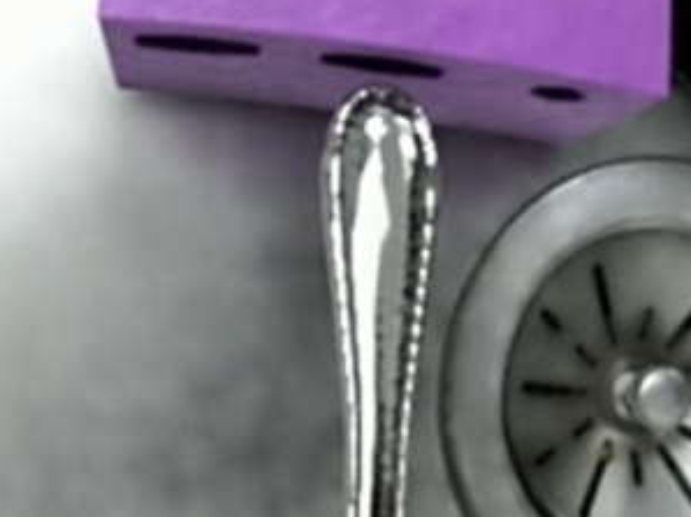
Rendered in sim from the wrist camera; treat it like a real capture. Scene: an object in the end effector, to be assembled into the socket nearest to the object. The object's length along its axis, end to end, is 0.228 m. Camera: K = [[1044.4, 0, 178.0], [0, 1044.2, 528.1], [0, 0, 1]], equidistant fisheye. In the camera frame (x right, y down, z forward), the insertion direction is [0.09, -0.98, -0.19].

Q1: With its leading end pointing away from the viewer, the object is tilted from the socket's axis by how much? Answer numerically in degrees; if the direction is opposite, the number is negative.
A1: 9.9

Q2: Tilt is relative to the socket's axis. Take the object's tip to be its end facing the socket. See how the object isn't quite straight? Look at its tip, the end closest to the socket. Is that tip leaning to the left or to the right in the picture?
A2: Left

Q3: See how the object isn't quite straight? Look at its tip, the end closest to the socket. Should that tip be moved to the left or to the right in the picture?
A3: Right
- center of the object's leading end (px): x=379, y=89
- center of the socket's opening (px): x=383, y=65
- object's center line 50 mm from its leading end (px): x=379, y=361
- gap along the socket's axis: 4.6 mm
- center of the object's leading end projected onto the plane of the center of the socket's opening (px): x=381, y=65
